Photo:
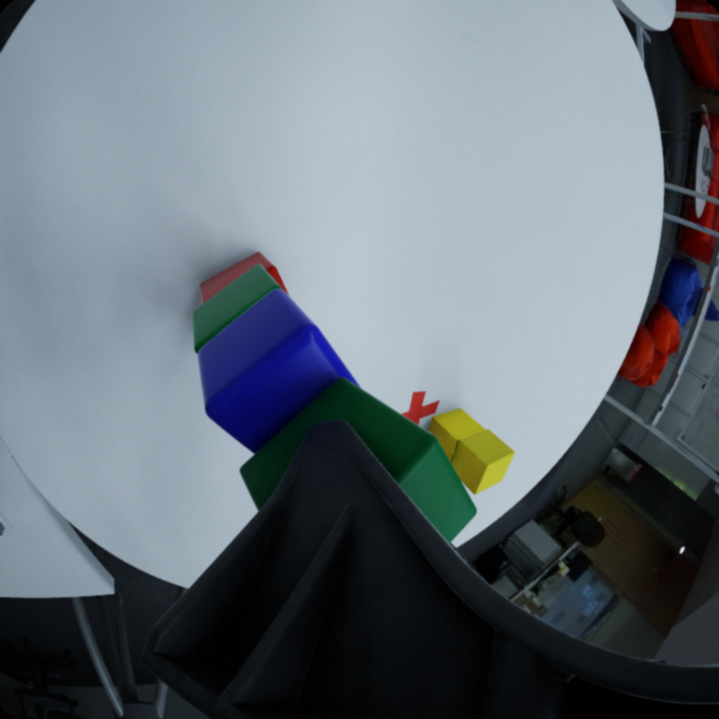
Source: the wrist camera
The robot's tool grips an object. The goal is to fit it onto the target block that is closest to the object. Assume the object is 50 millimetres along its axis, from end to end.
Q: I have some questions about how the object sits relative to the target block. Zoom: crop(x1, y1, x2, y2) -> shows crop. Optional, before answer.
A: crop(120, 250, 420, 550)
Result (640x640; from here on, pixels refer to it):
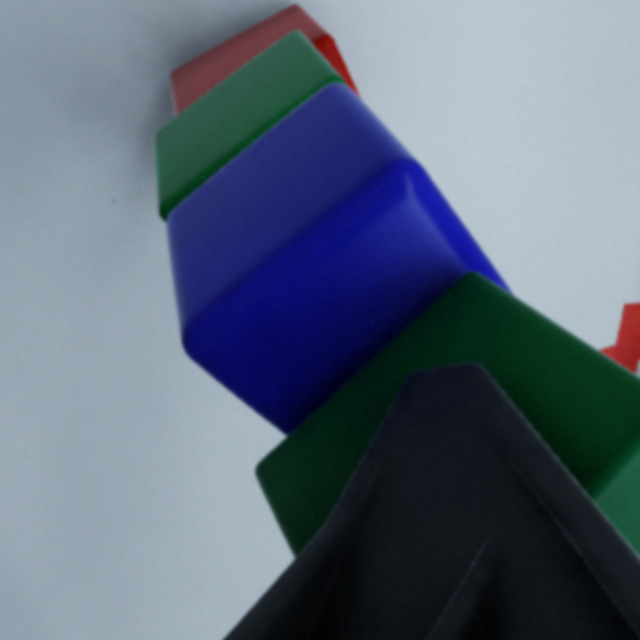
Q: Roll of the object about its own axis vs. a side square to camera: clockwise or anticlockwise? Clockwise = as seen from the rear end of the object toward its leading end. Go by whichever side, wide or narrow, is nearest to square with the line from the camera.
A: anticlockwise
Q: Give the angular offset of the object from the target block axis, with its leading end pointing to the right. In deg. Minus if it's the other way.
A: -7
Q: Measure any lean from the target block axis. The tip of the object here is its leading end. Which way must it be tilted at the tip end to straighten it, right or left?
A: right
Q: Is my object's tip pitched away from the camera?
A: Yes.
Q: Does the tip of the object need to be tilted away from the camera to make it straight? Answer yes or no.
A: no
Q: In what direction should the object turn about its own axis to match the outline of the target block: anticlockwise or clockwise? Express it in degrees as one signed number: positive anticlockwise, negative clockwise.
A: 1
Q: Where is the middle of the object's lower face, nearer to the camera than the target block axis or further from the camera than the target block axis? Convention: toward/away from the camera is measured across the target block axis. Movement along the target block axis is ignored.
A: further
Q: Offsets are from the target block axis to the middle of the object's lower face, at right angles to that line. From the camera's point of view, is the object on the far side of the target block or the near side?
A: The far side
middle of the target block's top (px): [377, 348]
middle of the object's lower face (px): [437, 447]
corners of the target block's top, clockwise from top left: [186, 353], [414, 171], [537, 341], [352, 484]
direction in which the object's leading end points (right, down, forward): [-0.52, -0.27, 0.81]
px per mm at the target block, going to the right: 5.8
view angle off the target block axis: 41 degrees
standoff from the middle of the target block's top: 8.6 mm
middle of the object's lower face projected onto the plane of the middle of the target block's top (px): [420, 417]
